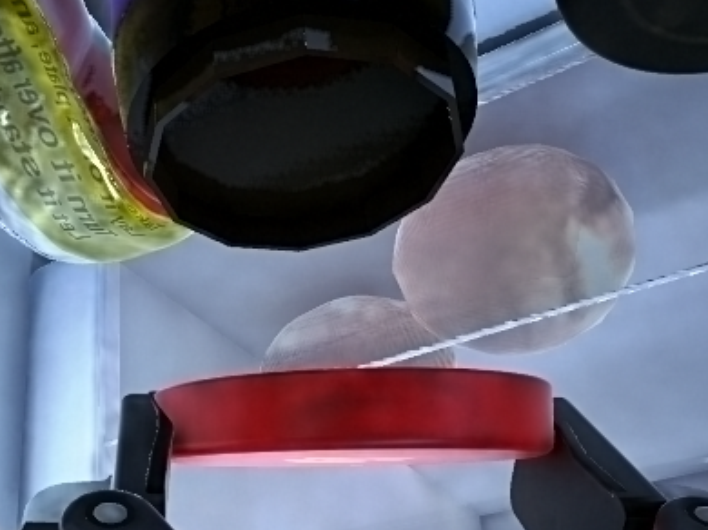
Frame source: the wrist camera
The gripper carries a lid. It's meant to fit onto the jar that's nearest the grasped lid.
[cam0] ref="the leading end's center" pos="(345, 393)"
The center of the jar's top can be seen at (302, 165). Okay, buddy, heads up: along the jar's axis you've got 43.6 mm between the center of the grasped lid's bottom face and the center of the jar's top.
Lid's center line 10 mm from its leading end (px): (347, 453)
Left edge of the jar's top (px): (147, 187)
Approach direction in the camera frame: [-0.03, -0.90, 0.44]
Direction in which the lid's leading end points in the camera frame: [-0.01, -0.99, 0.13]
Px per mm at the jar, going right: 5.6
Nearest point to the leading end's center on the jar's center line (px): (325, 382)
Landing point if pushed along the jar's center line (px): (320, 179)

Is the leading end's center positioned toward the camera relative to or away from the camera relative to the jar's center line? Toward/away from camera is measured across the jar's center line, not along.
Away

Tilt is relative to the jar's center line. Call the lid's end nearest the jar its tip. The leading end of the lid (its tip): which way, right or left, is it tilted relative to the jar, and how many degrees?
Right, 4°

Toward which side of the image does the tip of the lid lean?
Right

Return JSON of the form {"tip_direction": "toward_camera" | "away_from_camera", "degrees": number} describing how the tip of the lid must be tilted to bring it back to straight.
{"tip_direction": "away_from_camera", "degrees": 18}

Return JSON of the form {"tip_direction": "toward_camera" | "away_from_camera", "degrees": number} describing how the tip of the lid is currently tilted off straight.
{"tip_direction": "toward_camera", "degrees": 18}
